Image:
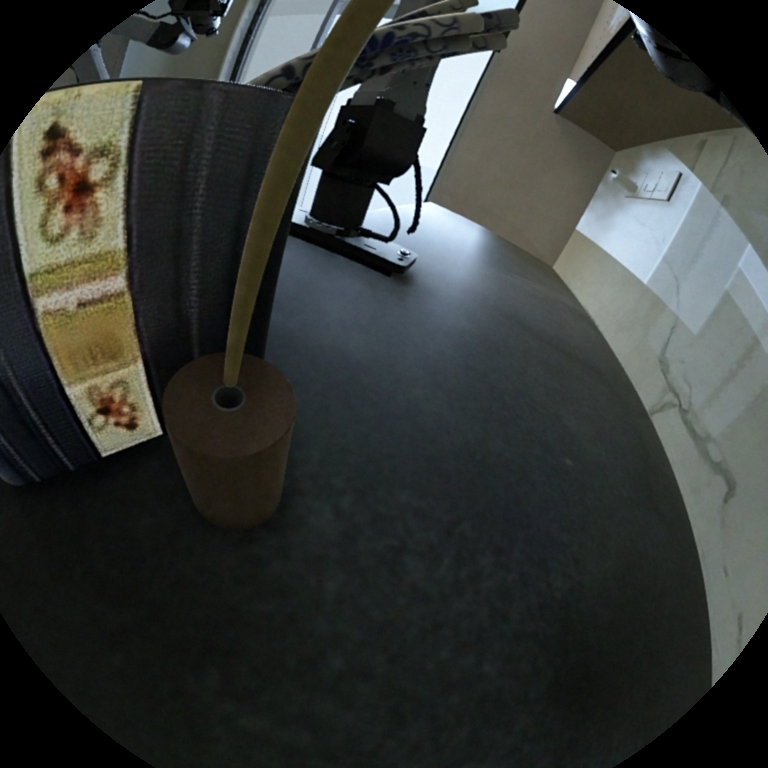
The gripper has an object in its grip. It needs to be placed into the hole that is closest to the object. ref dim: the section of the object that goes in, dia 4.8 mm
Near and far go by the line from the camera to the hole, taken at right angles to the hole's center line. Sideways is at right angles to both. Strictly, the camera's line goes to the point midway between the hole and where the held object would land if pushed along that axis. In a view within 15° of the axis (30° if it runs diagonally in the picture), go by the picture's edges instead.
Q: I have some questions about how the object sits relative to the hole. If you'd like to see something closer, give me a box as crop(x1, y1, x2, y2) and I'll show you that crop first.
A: crop(160, 290, 320, 450)
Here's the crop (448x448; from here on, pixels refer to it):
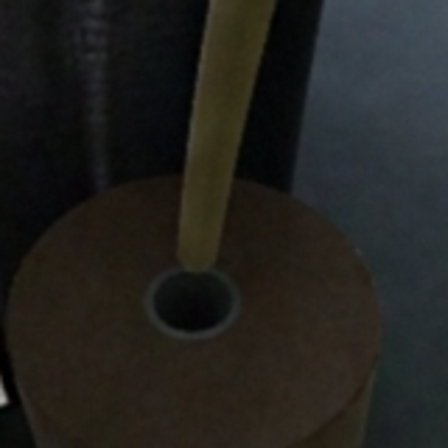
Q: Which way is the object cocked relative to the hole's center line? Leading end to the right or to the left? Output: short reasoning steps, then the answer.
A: Leading end at (195, 262)
20 mm back along its center line: (225, 80)
If it were straight, that would be at (199, 81)
The difference has a component of 26.6 px to the right
At about 12.4 px/mm, that's 26.6 / 12.4 = 2.1 mm
Its rear end leans asin(2.1 / 20) = 6° that way, so its leading end points to the left
So: Left
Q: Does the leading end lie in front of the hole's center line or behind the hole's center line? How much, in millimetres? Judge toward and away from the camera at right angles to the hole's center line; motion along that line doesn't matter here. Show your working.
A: Leading end at (195, 262), hole at (192, 300)
Gap along the axis ≈ 3.1 mm
Pushed straight in, it lands at (196, 284)
Its miss has a component of 15.6 px away from the viewer
Scale that way ≈ 7.9 px/mm
Offset = 15.6 / 7.9 = 2.0 mm
So: Behind, 2.0 mm
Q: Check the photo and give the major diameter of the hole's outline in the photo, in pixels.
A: 80 px
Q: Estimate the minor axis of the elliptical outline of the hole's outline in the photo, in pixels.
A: 62 px
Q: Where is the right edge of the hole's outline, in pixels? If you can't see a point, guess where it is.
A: (232, 299)
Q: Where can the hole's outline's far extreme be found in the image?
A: (192, 270)
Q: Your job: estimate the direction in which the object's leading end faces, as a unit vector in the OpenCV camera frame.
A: [-0.42, 0.71, 0.57]
